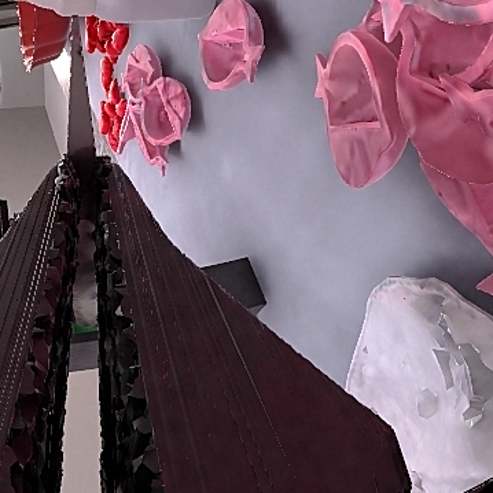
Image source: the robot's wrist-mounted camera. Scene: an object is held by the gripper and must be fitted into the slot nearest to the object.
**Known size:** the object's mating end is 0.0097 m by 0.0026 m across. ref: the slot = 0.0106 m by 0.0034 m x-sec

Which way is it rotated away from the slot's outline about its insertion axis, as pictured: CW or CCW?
CW
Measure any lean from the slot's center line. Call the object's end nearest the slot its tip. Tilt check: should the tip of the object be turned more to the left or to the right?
left
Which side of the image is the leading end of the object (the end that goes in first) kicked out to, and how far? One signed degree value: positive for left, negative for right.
-7°
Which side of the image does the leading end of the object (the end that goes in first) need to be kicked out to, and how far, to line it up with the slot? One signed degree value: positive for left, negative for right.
7°
